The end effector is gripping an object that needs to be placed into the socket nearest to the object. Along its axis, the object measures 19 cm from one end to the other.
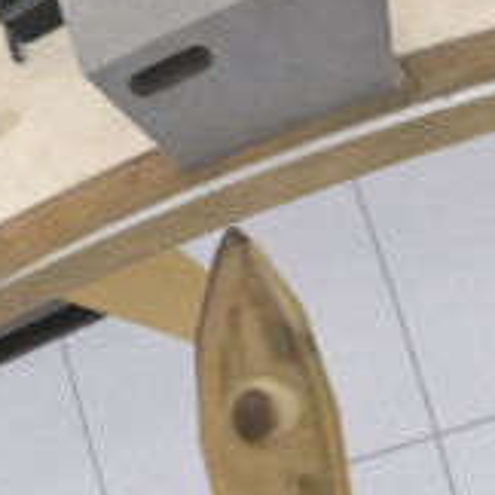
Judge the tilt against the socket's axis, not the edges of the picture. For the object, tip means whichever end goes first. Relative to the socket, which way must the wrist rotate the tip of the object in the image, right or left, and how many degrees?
Left, 9 degrees
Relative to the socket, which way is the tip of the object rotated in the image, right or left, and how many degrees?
Right, 9 degrees
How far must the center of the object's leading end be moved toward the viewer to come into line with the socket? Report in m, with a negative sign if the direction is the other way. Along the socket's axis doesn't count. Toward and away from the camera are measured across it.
0.0004
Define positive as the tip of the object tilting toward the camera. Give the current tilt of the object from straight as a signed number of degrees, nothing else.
-8
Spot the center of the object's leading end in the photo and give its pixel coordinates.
(233, 230)
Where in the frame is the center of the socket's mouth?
(170, 72)
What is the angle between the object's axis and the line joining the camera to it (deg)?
63 degrees
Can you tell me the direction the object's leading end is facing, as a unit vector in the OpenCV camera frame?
[-0.18, -0.97, 0.18]
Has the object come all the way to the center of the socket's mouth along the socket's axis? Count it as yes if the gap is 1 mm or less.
No
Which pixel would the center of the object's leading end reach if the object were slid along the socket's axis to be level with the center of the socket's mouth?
(173, 72)
